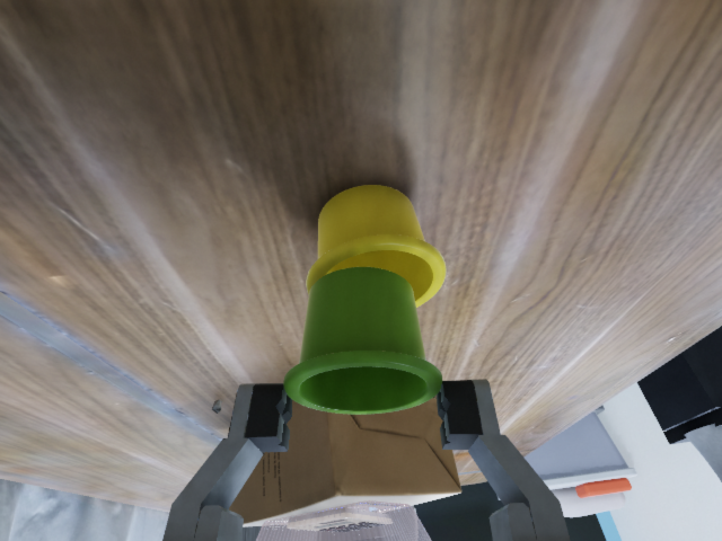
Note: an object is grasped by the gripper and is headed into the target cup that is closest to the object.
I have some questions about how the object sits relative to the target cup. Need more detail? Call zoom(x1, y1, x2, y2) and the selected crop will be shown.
zoom(260, 180, 510, 430)
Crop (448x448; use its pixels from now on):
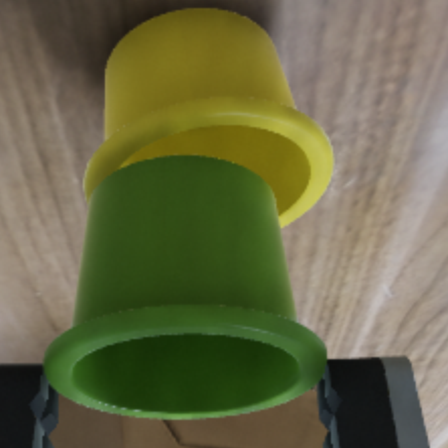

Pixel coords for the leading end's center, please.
(182, 208)

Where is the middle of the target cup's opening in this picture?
(210, 190)

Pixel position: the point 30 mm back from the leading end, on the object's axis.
(185, 345)

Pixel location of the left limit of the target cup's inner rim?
(110, 205)

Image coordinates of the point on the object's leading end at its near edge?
(172, 153)

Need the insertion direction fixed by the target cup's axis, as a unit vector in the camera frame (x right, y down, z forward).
[-0.11, -0.80, 0.58]

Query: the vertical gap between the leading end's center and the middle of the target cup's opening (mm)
5.6 mm

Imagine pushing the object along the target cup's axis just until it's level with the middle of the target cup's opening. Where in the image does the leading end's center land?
(179, 186)

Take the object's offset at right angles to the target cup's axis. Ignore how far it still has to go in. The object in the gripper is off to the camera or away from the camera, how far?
To the camera, 3.5 mm.

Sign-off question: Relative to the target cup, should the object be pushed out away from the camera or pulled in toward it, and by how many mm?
Out away from the camera, 3.5 mm

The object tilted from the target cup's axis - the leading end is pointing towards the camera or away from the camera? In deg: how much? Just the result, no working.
away, 0.6 deg

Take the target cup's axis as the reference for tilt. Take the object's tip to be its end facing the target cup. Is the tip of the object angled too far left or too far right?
Too far right

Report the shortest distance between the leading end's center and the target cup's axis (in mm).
7.5 mm
